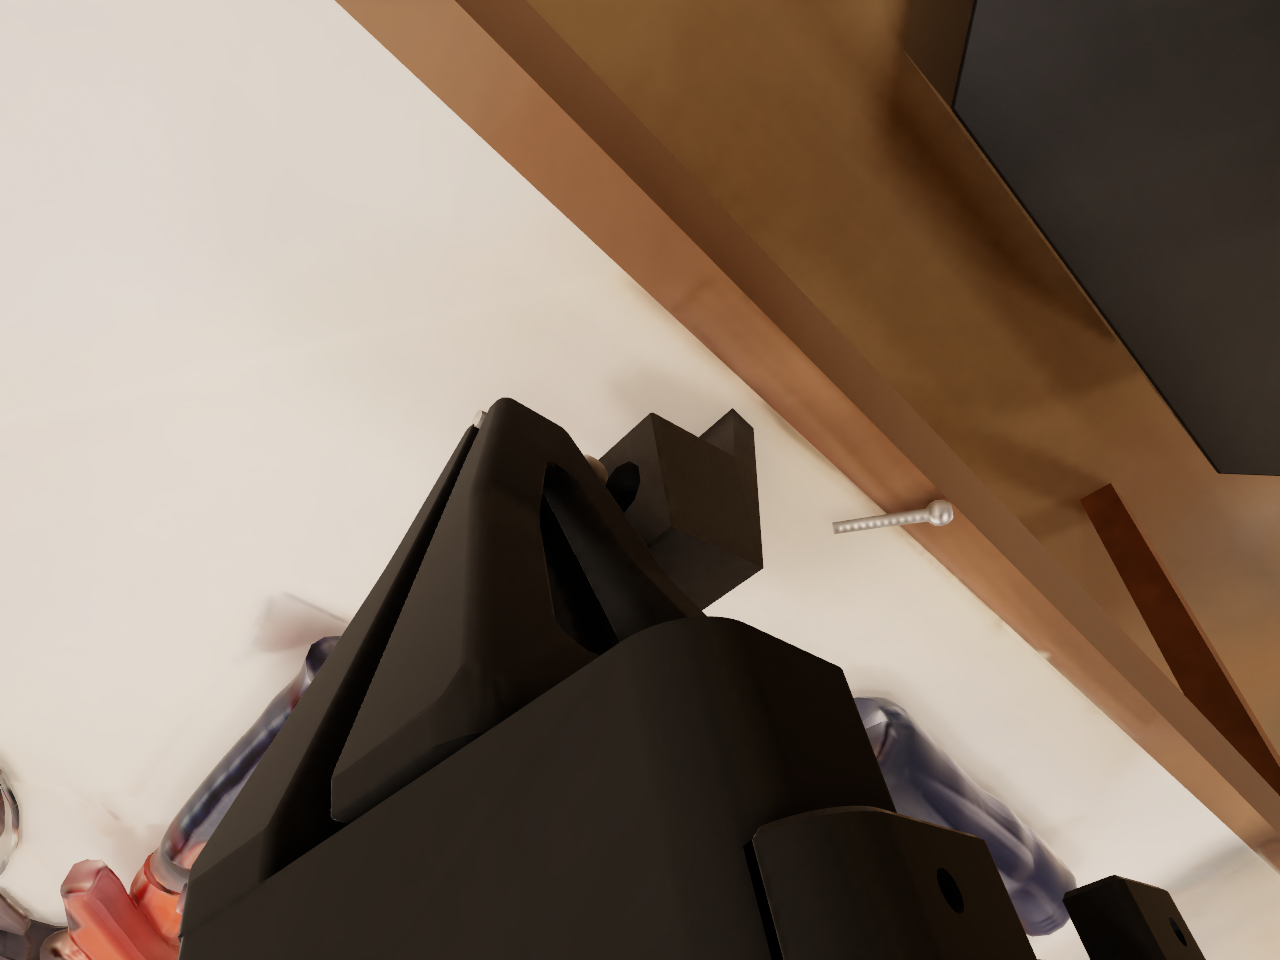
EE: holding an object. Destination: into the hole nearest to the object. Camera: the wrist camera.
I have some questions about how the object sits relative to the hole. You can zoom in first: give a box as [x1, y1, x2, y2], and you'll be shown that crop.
[570, 430, 680, 540]
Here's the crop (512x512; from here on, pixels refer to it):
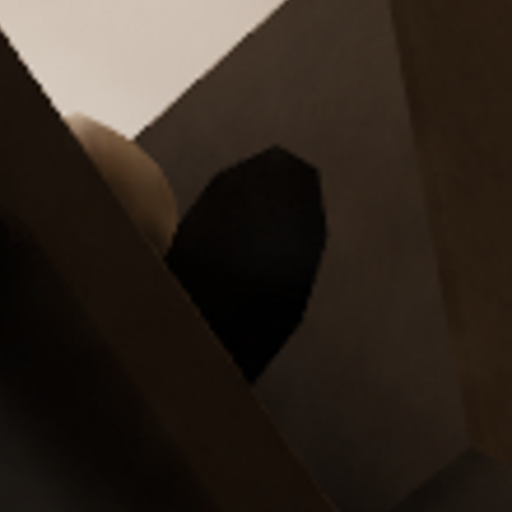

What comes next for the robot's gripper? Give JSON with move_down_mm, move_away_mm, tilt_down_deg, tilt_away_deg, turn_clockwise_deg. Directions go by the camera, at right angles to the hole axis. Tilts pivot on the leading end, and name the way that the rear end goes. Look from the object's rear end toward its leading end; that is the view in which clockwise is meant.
{"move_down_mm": 0.1, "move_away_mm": -2.9, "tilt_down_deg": 1, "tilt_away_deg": -1, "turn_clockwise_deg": 0}

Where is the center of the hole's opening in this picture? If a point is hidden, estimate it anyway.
[231, 280]

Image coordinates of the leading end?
[146, 237]

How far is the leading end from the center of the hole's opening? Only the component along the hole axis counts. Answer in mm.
2.5 mm

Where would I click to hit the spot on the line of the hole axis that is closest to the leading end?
[180, 257]

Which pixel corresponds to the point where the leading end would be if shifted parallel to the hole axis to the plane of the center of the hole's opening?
[196, 260]
